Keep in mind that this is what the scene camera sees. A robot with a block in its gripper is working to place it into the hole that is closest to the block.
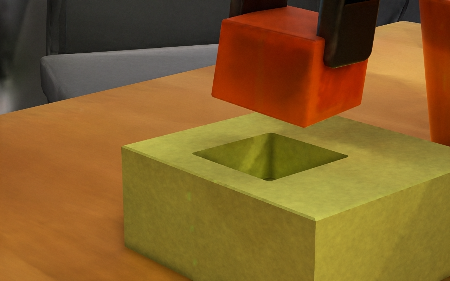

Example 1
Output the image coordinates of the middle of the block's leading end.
[286, 101]
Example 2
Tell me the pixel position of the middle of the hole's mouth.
[269, 154]
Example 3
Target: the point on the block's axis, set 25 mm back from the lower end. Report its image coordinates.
[296, 29]
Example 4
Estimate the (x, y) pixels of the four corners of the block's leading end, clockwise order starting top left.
[209, 97], [270, 76], [361, 105], [304, 129]
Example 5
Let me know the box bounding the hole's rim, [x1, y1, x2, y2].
[190, 131, 350, 181]
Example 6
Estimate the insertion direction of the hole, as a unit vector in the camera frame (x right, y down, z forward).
[0.00, 0.95, 0.30]
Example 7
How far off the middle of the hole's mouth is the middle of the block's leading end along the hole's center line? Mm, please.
16.7 mm
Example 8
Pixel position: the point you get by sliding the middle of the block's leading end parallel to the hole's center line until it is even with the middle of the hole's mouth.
[285, 148]
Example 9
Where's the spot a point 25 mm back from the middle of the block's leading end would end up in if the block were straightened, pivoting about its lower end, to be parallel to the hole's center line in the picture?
[287, 28]
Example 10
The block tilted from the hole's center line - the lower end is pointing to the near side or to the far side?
Far side
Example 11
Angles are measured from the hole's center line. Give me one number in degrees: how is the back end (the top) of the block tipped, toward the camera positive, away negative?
+3°
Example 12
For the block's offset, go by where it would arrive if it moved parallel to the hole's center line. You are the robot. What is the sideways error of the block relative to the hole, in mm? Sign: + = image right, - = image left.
+5.3 mm
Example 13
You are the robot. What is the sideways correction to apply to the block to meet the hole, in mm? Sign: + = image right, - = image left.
-5.3 mm
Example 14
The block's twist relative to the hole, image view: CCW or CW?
CCW
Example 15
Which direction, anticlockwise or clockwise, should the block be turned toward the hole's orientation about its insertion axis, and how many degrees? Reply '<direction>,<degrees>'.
clockwise,12
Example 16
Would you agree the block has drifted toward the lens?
No
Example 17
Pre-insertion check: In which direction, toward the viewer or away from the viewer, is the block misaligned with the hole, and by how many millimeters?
Away from the viewer, 6.8 mm
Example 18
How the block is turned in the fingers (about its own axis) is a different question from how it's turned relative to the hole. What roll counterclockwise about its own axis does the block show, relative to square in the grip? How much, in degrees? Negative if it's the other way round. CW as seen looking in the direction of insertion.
9
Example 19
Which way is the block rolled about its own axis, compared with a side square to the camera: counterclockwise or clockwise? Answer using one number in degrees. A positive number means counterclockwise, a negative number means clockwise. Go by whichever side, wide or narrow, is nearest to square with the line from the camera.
-31
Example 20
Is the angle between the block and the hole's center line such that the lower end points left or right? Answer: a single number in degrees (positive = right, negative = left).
-6
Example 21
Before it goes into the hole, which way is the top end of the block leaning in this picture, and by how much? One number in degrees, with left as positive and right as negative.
-6°
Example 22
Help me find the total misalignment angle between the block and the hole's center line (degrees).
7 degrees
